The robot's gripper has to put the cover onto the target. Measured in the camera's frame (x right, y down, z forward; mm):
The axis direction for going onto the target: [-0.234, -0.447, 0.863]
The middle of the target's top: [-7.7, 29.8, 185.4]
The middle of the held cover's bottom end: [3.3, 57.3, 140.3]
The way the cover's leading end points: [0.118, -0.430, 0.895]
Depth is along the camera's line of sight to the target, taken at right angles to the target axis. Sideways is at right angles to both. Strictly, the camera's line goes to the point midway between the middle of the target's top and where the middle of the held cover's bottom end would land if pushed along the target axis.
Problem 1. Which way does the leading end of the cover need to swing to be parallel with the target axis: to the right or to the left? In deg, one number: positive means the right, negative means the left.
-19
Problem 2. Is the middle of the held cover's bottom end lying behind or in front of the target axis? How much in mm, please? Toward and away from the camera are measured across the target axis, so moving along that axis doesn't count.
Behind, 3.2 mm
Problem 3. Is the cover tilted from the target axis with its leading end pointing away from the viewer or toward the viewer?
Away
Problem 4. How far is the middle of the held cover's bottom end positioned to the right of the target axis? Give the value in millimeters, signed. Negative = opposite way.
-2.5
